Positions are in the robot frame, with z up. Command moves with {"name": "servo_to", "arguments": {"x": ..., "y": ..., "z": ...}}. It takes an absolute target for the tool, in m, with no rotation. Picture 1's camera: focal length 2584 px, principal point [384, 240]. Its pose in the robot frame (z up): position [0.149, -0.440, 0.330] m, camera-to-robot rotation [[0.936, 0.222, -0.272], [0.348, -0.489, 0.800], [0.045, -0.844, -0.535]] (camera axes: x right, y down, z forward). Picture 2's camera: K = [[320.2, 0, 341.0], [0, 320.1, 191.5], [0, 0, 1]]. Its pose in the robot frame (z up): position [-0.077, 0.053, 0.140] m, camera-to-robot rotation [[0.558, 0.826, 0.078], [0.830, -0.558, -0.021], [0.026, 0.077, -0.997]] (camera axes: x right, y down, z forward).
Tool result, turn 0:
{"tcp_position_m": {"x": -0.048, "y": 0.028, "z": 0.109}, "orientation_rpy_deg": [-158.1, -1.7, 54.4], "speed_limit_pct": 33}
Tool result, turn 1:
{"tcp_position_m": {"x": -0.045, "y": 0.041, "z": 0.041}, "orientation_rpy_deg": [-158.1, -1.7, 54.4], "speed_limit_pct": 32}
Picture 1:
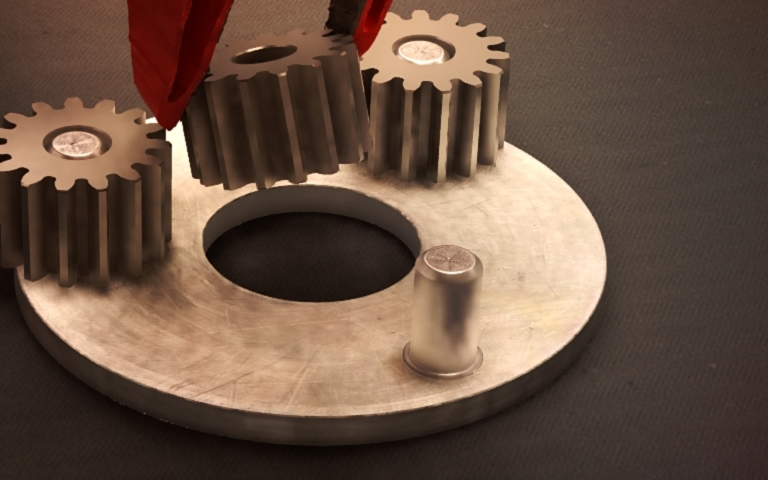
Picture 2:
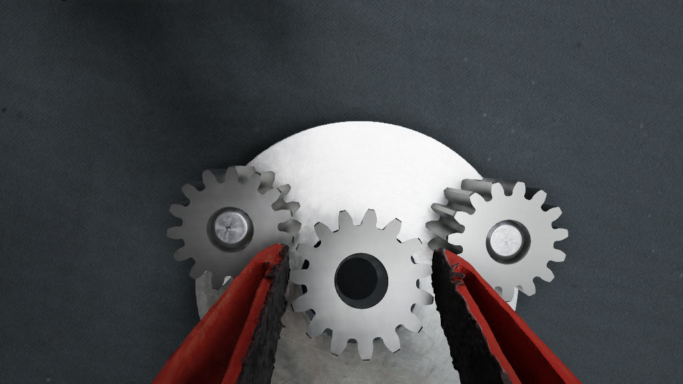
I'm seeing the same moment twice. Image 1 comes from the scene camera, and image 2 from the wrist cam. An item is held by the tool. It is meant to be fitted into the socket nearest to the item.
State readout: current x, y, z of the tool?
{"x": -0.045, "y": 0.041, "z": 0.041}

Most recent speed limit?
32%

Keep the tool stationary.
{"name": "servo_to", "arguments": {"x": -0.045, "y": 0.041, "z": 0.041}}
